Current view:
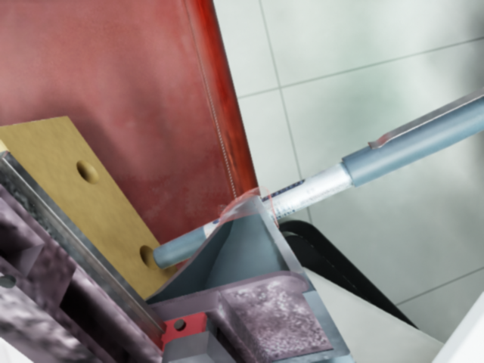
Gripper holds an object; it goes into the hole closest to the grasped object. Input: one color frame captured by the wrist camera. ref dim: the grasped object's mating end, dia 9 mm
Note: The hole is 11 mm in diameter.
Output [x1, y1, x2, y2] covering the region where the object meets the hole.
[110, 220, 220, 330]
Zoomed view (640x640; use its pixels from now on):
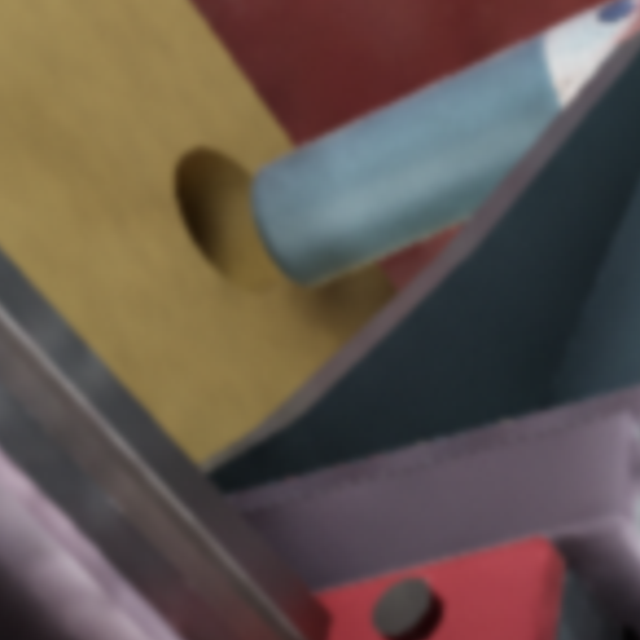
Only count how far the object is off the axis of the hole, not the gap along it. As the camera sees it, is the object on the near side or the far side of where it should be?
the near side
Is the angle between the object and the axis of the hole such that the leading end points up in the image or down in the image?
up
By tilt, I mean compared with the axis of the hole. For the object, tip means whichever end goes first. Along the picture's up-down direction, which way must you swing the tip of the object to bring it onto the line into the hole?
Downward
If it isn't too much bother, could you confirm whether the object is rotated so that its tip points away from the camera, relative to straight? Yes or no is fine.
No
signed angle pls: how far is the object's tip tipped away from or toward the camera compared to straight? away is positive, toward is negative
-7°
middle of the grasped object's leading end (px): (279, 229)
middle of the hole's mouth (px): (232, 219)
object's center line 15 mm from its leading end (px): (479, 138)
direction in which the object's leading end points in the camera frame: [-0.89, 0.42, 0.17]
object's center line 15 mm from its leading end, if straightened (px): (454, 115)
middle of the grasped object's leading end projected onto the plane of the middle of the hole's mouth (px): (228, 262)
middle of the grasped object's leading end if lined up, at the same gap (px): (282, 186)
